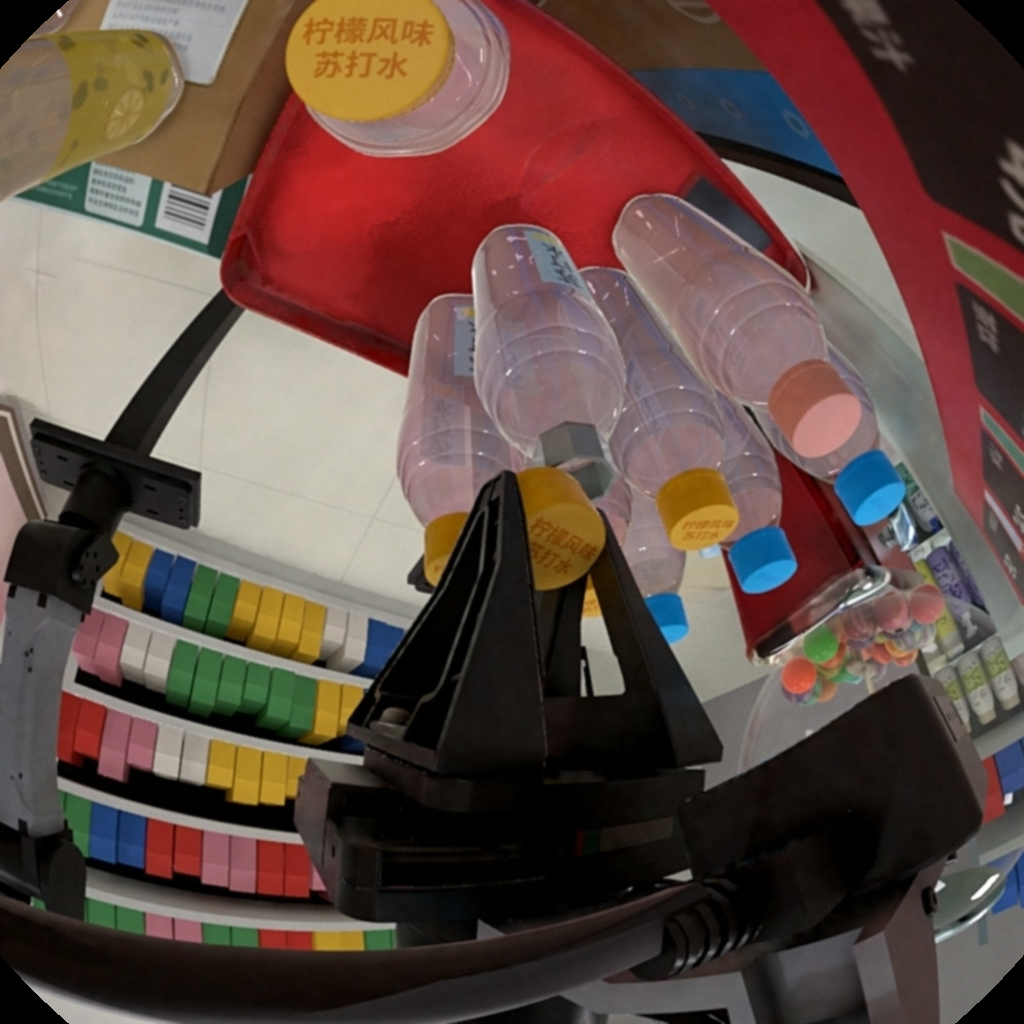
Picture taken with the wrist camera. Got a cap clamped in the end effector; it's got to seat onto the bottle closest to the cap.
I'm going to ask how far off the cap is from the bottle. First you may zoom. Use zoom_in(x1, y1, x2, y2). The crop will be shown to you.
zoom_in(340, 340, 650, 650)
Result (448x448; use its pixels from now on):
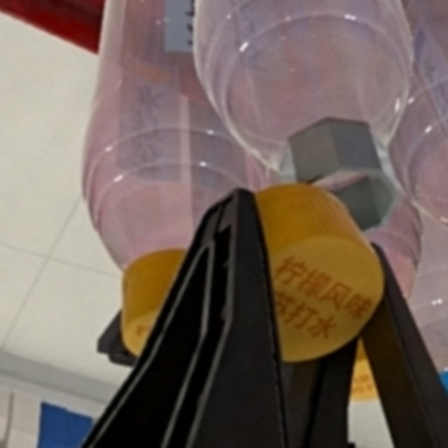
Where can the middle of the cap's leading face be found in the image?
[282, 249]
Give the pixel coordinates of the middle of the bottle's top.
[344, 206]
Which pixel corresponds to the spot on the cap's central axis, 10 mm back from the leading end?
[297, 277]
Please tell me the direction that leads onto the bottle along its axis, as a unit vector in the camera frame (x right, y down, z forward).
[-0.09, -0.77, 0.63]
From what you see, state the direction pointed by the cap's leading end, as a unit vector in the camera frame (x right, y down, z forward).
[-0.25, -0.54, 0.81]
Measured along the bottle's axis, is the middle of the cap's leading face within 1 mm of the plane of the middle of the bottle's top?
no
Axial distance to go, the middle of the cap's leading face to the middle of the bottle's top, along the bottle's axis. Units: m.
0.0106 m
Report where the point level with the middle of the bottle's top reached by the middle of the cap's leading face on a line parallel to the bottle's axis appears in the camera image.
[277, 212]
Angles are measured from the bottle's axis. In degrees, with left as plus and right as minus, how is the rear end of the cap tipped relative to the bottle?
-13°
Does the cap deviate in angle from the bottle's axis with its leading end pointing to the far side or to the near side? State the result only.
far side
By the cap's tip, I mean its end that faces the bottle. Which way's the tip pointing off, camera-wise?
Away from the camera.
